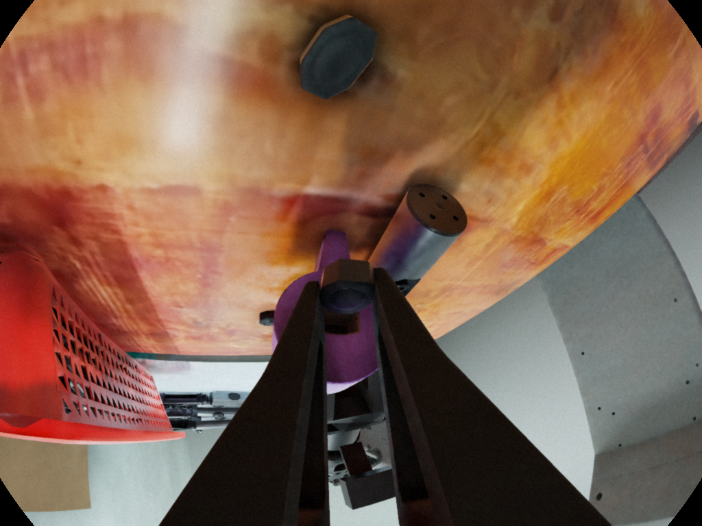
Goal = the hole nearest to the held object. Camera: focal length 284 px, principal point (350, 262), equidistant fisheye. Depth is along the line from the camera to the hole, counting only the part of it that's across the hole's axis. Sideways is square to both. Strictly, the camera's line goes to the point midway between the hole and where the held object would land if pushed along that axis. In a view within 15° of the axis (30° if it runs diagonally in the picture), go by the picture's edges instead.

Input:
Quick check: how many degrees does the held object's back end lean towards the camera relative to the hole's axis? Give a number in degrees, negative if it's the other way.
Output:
6

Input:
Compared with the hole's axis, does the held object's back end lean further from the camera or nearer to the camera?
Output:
nearer

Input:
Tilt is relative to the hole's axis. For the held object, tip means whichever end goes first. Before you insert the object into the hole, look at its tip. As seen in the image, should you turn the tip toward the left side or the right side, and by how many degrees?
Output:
The left side, 2 degrees

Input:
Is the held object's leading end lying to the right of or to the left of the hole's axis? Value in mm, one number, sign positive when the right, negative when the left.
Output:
-2.0

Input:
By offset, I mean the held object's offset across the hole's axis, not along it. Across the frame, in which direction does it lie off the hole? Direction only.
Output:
left

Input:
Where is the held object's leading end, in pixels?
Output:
(340, 303)

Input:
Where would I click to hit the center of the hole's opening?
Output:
(336, 322)

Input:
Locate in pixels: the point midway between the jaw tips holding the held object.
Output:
(346, 288)

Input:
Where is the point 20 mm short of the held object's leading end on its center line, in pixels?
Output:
(353, 275)

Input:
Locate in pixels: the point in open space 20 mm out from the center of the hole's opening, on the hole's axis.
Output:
(352, 297)

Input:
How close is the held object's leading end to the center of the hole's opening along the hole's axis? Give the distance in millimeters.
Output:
14.1 mm

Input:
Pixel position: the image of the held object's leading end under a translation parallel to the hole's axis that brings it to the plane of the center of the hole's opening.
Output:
(331, 320)

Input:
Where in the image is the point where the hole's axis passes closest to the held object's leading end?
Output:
(347, 306)
